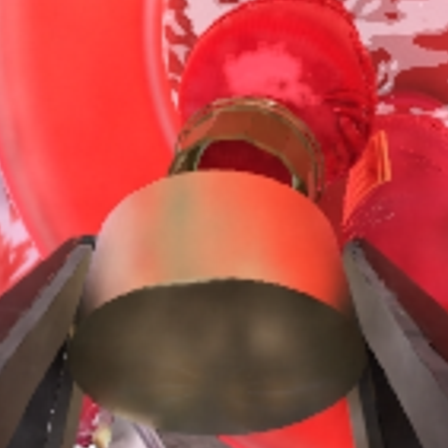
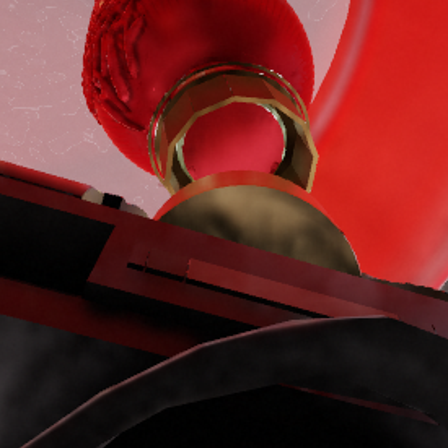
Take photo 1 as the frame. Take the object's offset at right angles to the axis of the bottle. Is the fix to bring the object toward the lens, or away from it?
Away from the lens, 10.9 mm.
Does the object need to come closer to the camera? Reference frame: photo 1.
No.
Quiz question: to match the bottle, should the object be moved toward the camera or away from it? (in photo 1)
Away from it
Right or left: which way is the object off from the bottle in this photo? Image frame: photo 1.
It's off to the right.
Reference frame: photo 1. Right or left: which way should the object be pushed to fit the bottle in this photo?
It should be pushed to the left.
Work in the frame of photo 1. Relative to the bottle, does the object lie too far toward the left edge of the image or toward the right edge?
It lies too far toward the right edge.
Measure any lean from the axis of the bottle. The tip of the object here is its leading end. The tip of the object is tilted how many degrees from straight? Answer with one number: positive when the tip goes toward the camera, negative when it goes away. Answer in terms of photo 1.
+9°
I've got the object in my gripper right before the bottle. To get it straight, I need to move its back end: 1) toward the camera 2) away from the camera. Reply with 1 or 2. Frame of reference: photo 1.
1
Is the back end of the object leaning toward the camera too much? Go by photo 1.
No
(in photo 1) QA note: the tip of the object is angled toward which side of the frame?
Left
